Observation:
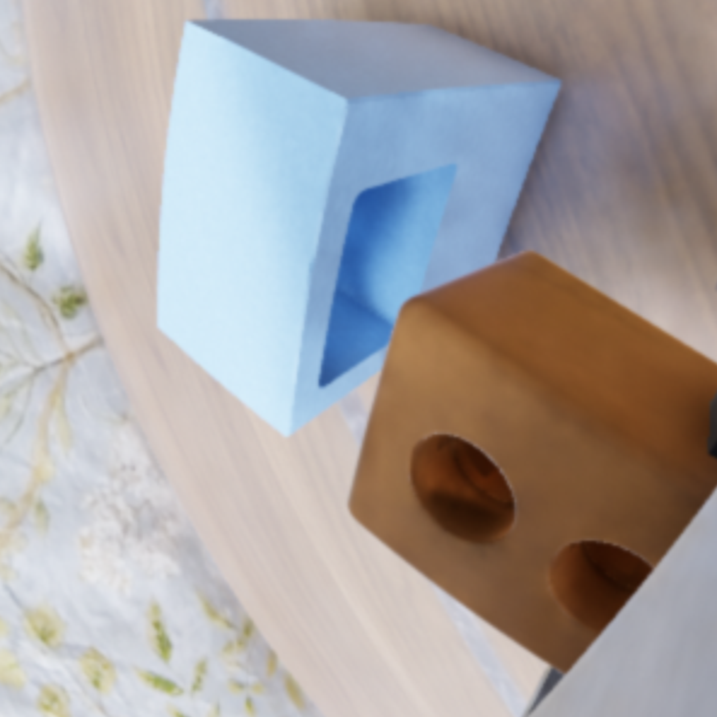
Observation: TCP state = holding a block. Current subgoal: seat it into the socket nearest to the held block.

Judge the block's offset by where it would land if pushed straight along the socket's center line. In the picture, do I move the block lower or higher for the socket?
Move it higher in the picture.
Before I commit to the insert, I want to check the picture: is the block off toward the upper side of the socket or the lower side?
It's off toward the lower side in the picture.
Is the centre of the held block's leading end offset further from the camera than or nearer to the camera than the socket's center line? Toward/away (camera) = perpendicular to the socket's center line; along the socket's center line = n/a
Nearer
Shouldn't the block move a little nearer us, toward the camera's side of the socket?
No
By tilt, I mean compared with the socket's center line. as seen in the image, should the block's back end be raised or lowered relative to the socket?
it should be raised.
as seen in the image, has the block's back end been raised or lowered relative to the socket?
it's been lowered.
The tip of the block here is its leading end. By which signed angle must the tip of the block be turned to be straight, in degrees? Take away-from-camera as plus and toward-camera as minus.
-3.4°
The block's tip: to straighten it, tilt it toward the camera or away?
Toward, by 3.4°.
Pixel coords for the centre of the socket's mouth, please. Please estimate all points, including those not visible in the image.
(386, 274)
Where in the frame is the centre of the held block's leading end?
(429, 377)
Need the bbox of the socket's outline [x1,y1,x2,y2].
[317, 161, 459, 392]
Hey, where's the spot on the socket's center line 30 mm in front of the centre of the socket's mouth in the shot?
(480, 330)
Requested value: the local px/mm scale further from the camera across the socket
1.7
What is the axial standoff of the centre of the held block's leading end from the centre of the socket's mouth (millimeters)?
35.3
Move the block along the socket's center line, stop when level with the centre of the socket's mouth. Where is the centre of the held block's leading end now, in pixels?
(300, 291)
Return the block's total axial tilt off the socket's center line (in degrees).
5.3
